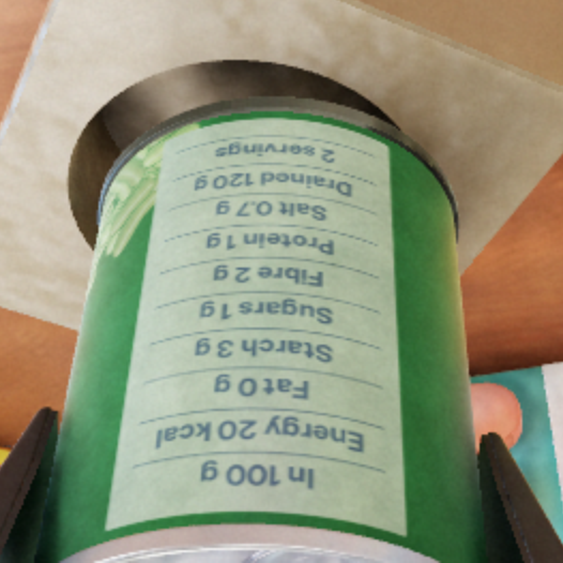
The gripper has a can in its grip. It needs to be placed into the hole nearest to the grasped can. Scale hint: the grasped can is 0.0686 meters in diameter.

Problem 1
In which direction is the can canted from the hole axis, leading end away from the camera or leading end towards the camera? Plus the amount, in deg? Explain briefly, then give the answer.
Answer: Leading end at [279, 224]
50 mm back along its center line: [267, 463]
If it were straight, that would be at [263, 449]
The difference has a component of 14.7 px away from the camera
At about 3.65 px/mm, that's 14.7 / 3.65 = 4.0 mm
Its back end leans asin(4.0 / 50) = 5° that way, so its leading end points towards the camera
Answer: towards, 5°
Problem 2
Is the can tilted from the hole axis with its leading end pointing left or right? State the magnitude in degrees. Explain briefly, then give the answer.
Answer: Leading end at [279, 224]
50 mm back along its center line: [267, 463]
If it were straight, that would be at [263, 449]
The difference has a component of 5.9 px right
At about 6.27 px/mm, that's 5.9 / 6.27 = 0.9 mm
Its back end leans asin(0.9 / 50) = 1° that way, so its leading end points left
Answer: left, 1°
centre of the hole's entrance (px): [247, 203]
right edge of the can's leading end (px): [455, 236]
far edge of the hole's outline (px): [238, 320]
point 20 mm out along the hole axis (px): [239, 279]
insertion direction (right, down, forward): [0.03, -0.63, 0.78]
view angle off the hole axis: 44°
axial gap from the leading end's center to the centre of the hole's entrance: 5.3 mm
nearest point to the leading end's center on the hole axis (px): [245, 222]
